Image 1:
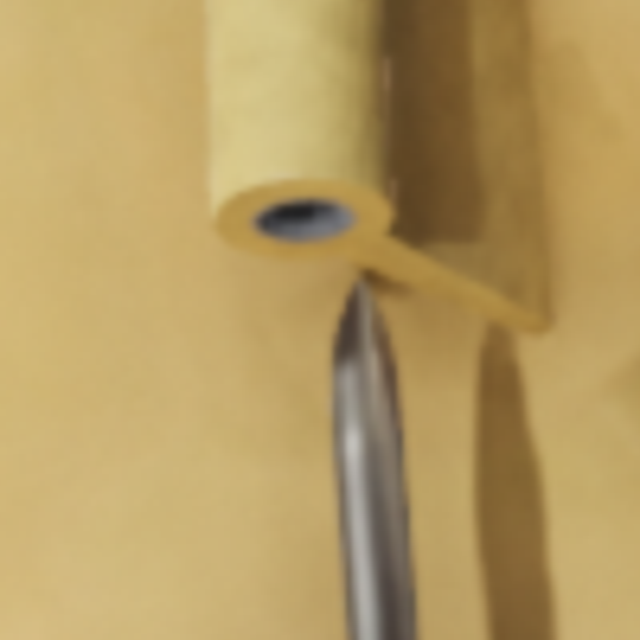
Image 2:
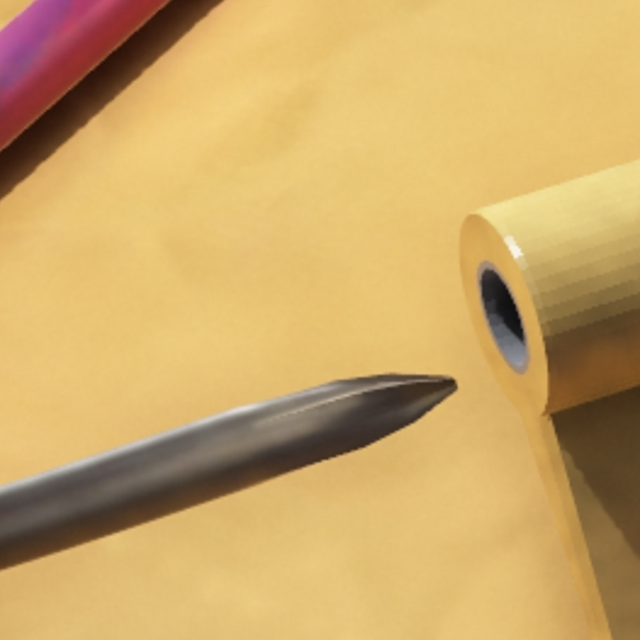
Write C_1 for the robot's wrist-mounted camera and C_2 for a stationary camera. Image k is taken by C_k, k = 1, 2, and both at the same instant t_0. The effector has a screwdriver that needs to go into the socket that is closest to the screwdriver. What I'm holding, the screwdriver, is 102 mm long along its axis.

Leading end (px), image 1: (361, 281)
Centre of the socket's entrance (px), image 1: (303, 220)
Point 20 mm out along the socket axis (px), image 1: (311, 439)
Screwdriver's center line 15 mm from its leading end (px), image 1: (368, 446)
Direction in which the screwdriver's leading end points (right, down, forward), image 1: [-0.06, -0.94, 0.35]
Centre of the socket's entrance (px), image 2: (502, 316)
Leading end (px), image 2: (454, 382)
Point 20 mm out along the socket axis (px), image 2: (245, 396)
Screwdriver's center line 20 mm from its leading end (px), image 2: (192, 462)
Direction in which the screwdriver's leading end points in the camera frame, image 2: [0.94, -0.26, 0.23]
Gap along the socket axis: 5.9 mm
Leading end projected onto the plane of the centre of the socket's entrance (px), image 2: (530, 358)
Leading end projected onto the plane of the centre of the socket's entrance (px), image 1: (358, 218)
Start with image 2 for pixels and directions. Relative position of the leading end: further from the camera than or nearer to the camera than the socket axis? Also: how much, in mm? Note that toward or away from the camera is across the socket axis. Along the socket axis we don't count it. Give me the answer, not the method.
Nearer, 3.2 mm
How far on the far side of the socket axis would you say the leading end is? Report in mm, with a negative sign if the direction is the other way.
-3.2
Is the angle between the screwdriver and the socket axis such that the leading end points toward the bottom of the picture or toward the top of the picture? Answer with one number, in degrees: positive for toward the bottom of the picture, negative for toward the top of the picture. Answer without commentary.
1
